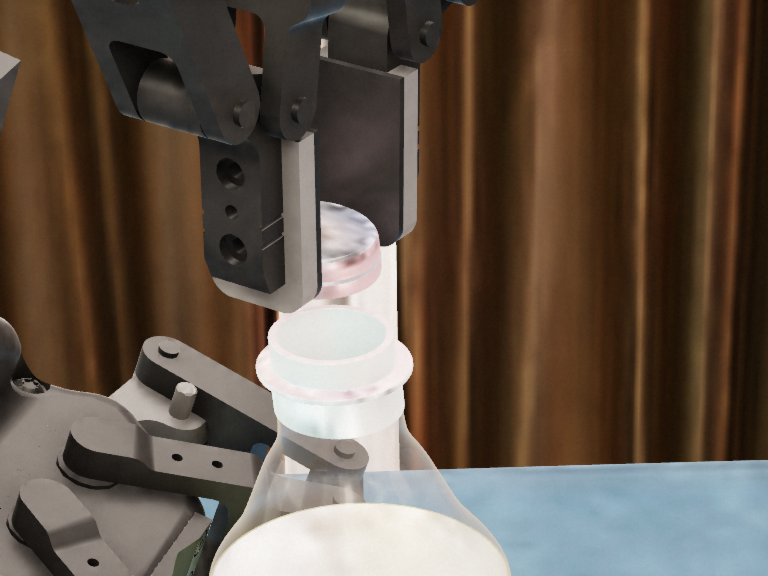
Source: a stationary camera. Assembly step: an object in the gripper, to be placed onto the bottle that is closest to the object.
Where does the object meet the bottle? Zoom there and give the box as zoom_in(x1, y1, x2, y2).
zoom_in(120, 140, 410, 430)
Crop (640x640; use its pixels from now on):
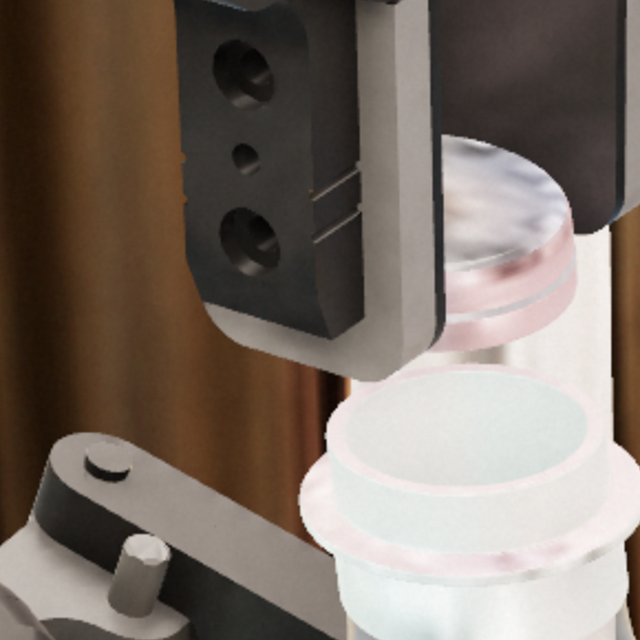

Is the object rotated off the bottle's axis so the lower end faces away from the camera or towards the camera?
away

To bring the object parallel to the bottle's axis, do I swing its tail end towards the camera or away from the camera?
away

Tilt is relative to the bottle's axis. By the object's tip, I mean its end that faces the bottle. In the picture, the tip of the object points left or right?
left

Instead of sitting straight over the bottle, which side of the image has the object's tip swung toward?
Left

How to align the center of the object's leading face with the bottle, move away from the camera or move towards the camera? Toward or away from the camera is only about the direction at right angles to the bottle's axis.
towards

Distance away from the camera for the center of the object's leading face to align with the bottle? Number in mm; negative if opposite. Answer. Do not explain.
-16.8

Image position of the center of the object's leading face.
(421, 277)

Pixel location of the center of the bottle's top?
(465, 425)

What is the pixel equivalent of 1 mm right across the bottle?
11.3

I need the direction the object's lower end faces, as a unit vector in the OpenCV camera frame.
[-0.06, 0.87, 0.49]

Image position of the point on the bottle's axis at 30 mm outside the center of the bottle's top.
(455, 122)

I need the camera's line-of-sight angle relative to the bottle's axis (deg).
61

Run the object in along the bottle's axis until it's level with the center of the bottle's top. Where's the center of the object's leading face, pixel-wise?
(423, 339)
